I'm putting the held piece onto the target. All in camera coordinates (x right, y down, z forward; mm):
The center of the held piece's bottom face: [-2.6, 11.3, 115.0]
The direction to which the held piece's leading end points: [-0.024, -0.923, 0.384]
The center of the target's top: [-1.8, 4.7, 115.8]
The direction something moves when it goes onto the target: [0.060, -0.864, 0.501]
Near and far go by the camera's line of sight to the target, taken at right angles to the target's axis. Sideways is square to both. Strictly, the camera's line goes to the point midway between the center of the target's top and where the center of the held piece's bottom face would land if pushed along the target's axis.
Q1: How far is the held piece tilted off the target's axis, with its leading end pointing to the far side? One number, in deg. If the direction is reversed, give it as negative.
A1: -7
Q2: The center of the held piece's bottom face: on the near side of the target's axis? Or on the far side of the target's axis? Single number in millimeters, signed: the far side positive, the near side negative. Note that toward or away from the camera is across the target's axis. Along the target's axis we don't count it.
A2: 2.6
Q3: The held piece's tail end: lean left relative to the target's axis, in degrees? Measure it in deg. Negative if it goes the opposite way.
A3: -5
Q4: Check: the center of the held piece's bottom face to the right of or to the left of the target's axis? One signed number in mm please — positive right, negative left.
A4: -0.3
